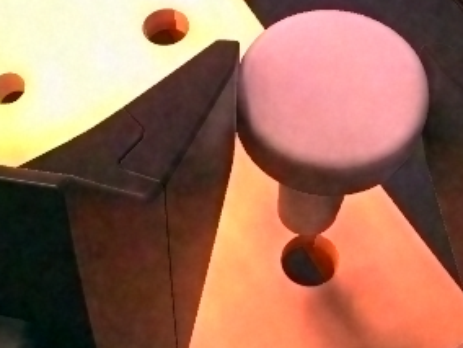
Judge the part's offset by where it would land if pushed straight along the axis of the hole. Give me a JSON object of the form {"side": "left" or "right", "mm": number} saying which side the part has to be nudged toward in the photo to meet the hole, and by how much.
{"side": "right", "mm": 3.8}
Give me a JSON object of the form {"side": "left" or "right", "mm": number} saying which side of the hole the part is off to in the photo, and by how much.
{"side": "left", "mm": 3.8}
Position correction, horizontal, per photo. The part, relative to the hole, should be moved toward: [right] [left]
Right
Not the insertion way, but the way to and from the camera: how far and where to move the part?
2.9 mm closer to the camera
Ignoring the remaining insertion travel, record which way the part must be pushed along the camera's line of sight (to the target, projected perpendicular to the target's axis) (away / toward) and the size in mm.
Toward, 2.9 mm
